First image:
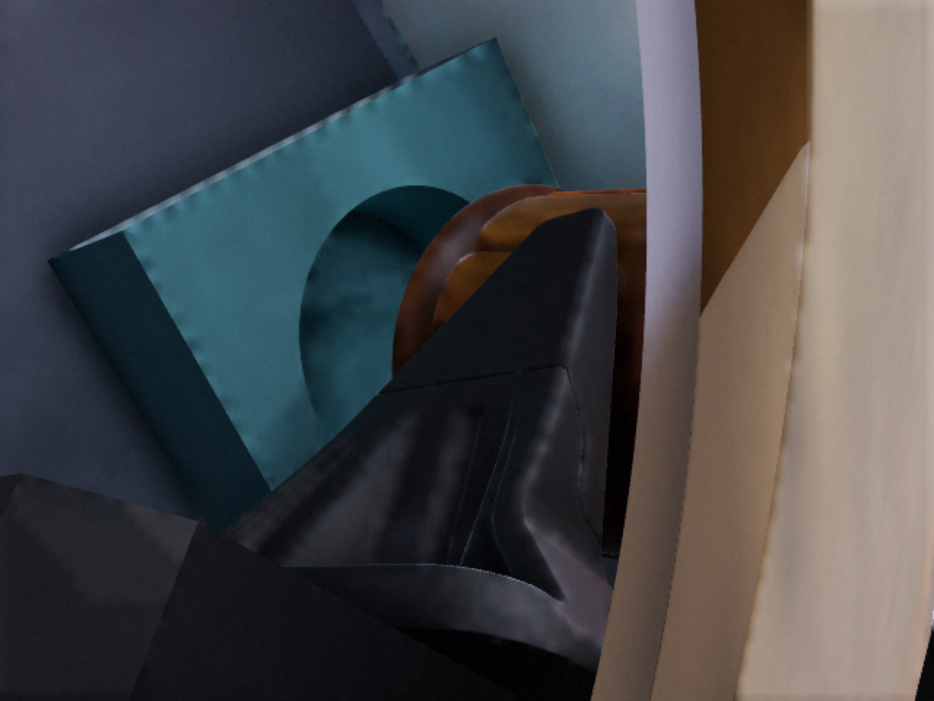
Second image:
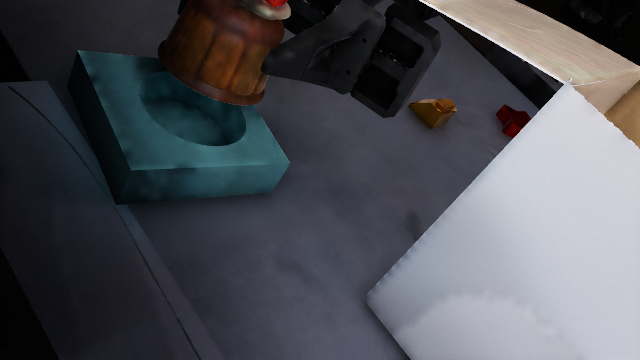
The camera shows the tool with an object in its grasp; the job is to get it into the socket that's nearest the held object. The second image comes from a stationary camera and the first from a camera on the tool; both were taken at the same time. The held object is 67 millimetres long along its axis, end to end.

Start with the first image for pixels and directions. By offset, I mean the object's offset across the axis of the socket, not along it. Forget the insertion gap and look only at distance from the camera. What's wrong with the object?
Too close to the camera.
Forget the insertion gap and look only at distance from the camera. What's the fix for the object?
Move it away from the camera.
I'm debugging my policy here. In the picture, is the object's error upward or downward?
Downward
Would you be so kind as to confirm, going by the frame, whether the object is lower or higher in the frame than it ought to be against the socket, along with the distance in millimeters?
Lower, 4.9 mm
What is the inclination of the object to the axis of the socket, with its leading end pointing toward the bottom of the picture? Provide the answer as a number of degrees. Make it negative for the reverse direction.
-8
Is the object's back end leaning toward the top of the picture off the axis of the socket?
No
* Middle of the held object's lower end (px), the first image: (524, 365)
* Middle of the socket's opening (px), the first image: (440, 349)
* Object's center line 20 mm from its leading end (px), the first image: (618, 371)
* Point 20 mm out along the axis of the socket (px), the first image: (518, 338)
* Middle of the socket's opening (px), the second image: (194, 107)
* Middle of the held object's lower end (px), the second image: (211, 74)
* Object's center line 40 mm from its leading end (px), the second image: (239, 13)
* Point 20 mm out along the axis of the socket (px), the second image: (206, 81)
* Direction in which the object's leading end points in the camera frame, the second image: [-0.47, 0.75, 0.46]
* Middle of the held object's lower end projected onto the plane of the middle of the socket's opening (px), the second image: (197, 103)
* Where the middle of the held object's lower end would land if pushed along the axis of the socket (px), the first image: (437, 375)
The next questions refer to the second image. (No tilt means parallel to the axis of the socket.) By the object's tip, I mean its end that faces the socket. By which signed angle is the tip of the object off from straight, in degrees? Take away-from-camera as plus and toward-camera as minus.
-8°
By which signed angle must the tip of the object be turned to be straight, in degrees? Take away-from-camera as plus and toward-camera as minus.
+8°
